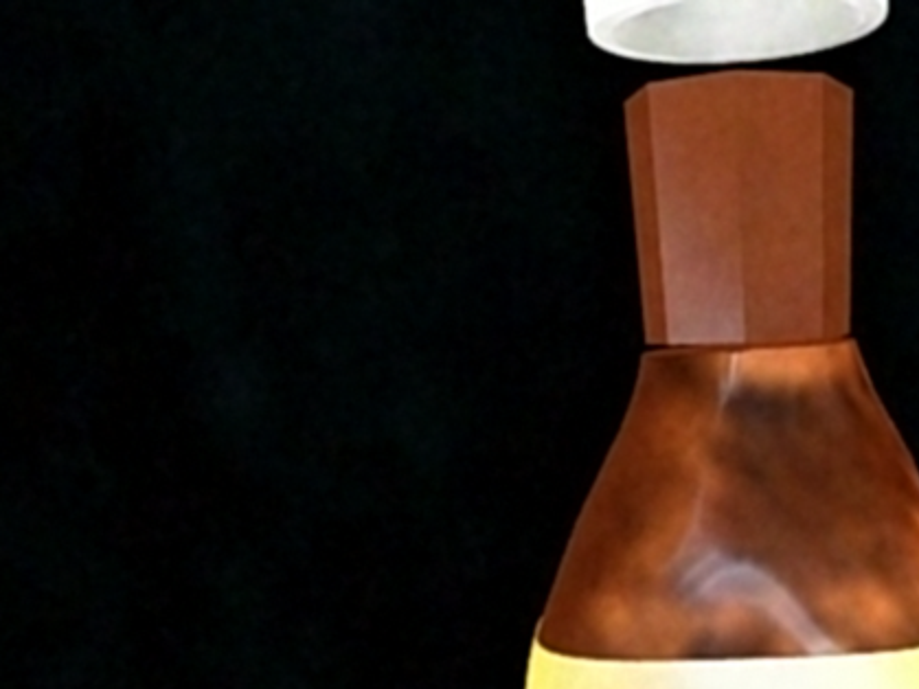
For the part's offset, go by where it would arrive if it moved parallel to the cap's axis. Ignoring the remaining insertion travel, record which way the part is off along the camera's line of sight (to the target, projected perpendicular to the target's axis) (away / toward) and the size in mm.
Away, 1.5 mm
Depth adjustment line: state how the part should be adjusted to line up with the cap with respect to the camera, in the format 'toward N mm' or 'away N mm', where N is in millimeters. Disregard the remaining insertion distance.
toward 1.5 mm
